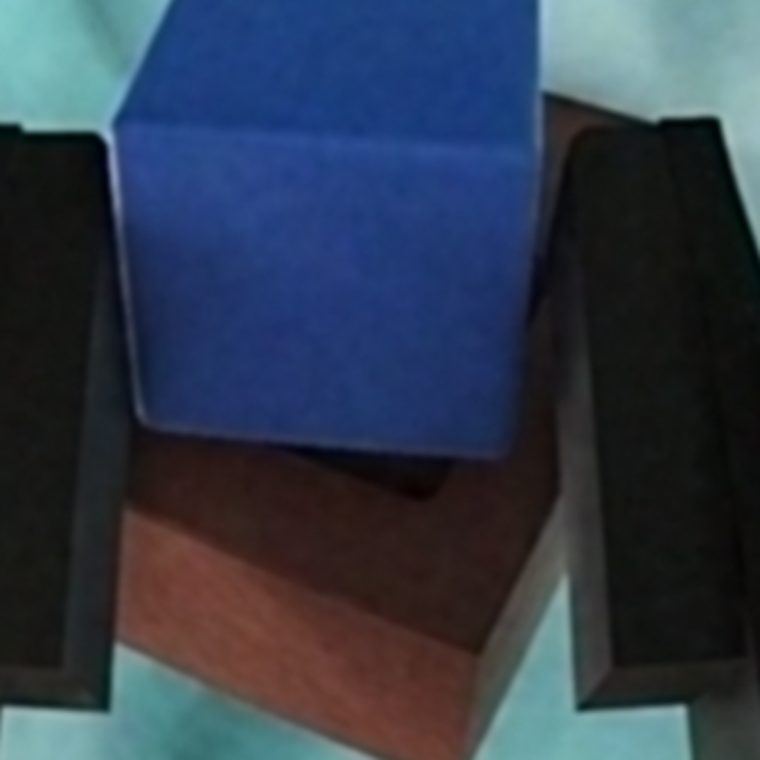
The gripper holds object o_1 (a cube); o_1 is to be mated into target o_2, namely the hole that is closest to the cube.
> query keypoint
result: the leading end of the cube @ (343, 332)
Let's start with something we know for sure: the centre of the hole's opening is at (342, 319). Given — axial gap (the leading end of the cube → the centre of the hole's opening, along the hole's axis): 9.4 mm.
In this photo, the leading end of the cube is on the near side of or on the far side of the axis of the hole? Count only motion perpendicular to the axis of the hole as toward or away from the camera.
near side
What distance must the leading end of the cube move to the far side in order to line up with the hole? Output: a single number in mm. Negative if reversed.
10.4
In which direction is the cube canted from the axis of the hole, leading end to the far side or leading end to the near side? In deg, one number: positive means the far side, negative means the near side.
-7
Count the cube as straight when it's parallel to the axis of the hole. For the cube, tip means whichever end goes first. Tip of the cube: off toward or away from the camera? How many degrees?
Toward, 7°
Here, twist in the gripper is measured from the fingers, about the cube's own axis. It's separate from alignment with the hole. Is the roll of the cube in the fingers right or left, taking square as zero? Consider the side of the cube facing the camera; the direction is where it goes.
left
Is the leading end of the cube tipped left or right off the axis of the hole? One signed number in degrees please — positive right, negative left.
0
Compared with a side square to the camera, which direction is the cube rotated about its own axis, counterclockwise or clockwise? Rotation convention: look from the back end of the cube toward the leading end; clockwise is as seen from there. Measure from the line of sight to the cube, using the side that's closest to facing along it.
clockwise
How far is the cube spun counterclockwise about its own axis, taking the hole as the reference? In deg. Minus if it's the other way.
19
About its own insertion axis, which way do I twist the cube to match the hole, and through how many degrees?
Clockwise, through 19 degrees.
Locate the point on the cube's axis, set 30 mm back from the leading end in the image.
(344, 70)
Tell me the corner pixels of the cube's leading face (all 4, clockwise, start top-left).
(207, 218), (519, 240), (511, 467), (136, 434)
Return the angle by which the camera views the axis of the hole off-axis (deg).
43 degrees
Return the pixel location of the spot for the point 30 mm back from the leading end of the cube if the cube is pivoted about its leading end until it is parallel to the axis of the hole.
(345, 93)
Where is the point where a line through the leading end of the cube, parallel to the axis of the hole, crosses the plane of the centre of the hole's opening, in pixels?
(343, 392)
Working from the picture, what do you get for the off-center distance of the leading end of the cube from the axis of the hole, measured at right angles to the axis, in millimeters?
10.4 mm
